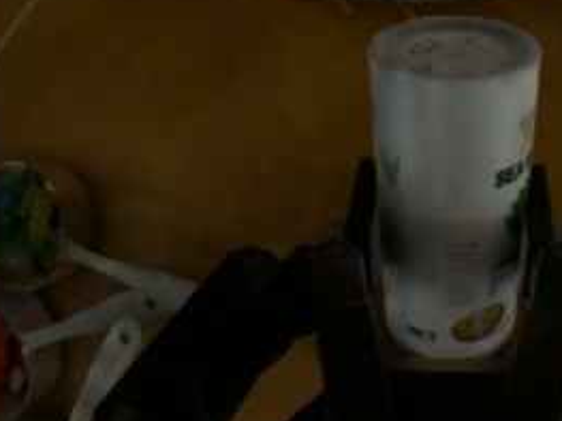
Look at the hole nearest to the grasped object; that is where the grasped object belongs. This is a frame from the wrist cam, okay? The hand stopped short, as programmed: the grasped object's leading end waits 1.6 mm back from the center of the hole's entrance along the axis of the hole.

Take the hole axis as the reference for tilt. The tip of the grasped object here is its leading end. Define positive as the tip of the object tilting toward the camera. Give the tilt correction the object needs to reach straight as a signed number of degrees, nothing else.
4

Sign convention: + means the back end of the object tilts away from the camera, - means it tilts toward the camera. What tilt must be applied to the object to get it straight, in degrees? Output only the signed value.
+4

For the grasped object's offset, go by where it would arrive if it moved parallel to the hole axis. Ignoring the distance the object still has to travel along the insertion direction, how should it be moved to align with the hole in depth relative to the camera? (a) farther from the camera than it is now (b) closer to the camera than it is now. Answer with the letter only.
a

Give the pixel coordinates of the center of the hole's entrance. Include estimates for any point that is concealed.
(452, 308)

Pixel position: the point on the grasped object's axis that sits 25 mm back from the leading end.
(451, 256)

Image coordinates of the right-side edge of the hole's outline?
(522, 309)

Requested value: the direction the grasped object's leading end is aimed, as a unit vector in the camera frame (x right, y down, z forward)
[-0.01, 0.81, 0.59]

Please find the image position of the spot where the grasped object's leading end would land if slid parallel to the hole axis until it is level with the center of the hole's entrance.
(450, 319)

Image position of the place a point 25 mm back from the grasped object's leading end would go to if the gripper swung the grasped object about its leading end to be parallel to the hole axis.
(451, 252)

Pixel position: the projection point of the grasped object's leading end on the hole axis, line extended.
(452, 305)
